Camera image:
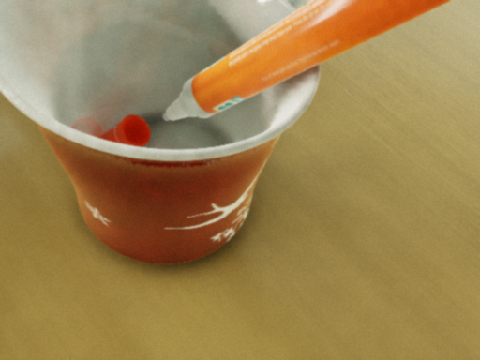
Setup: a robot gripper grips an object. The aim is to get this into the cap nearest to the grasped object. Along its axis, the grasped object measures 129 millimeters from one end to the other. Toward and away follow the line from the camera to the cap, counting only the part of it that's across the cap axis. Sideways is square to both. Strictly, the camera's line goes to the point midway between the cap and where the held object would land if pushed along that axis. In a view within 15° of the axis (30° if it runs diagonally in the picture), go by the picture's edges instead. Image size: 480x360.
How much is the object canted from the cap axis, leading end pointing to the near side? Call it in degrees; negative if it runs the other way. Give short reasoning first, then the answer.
If it were straight, the object would be seen about 41° from end-on
It's seen about 40° from end-on
Its back end leans 41 - 40 = 1° to the near side, so its leading end points to the far side
So: -1

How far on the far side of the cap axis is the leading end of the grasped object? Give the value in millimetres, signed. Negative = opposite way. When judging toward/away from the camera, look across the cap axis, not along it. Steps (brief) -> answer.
Leading end at [165, 117], cap at [136, 130]
Gap along the axis ≈ 11.7 mm
Pushed straight in, it lands at [151, 124]
Its miss has a component of 16.0 px to the far side
Scale that way ≈ 1.72 px/mm
Offset = 16.0 / 1.72 = 9.3 mm
So: 9.3

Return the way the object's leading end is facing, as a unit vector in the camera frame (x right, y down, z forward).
[-0.73, 0.17, 0.66]

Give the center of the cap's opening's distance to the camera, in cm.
14.8 cm

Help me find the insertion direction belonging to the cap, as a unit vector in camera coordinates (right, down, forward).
[-0.76, 0.14, 0.64]

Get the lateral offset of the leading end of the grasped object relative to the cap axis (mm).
9.3
